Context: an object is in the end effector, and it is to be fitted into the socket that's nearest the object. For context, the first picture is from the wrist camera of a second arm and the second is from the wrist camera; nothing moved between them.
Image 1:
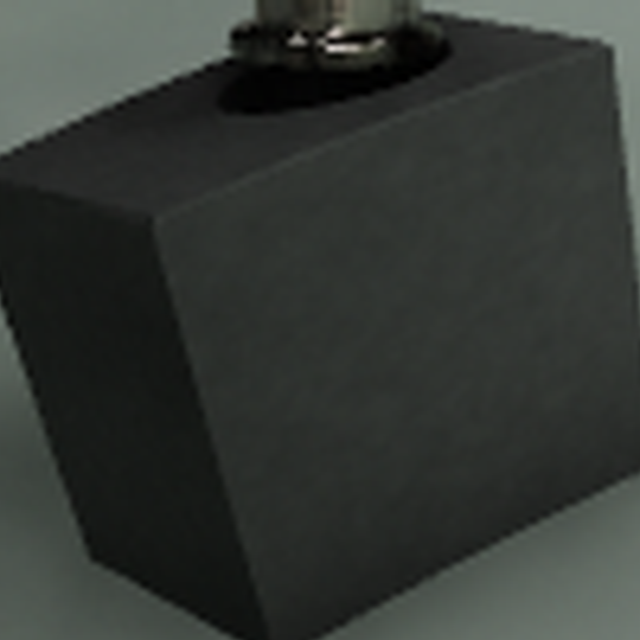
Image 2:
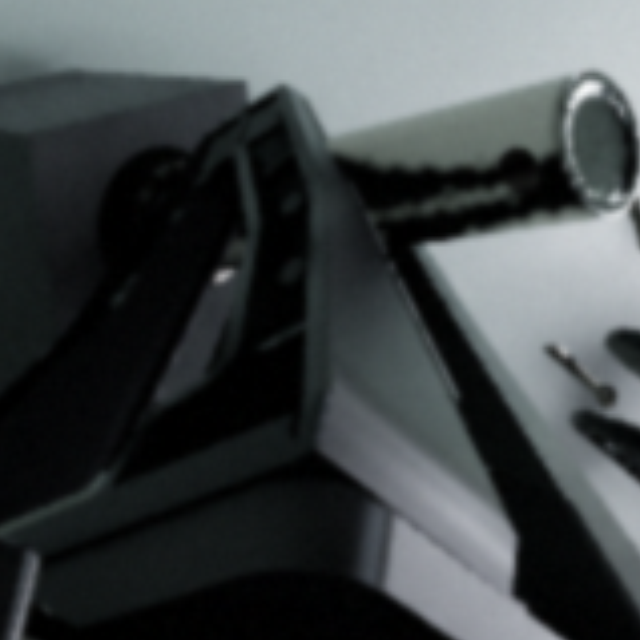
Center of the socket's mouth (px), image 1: [333, 72]
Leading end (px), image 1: [332, 52]
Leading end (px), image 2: [185, 226]
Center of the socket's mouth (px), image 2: [160, 221]
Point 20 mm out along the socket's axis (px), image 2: [256, 243]
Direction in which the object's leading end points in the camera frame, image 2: [-0.62, 0.10, 0.78]
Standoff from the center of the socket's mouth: 3 mm
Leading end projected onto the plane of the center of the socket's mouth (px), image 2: [172, 223]
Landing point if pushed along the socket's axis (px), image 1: [337, 78]

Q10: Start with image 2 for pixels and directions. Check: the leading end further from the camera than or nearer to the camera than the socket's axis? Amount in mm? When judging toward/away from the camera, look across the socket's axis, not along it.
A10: Further, 2 mm

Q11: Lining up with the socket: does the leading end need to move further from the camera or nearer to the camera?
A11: Nearer

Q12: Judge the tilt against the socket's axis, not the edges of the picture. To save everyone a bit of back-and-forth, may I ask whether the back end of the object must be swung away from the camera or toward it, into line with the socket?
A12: Away

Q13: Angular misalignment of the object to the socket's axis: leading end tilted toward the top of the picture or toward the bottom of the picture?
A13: Down

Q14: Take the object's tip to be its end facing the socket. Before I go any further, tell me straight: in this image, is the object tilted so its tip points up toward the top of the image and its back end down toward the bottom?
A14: No
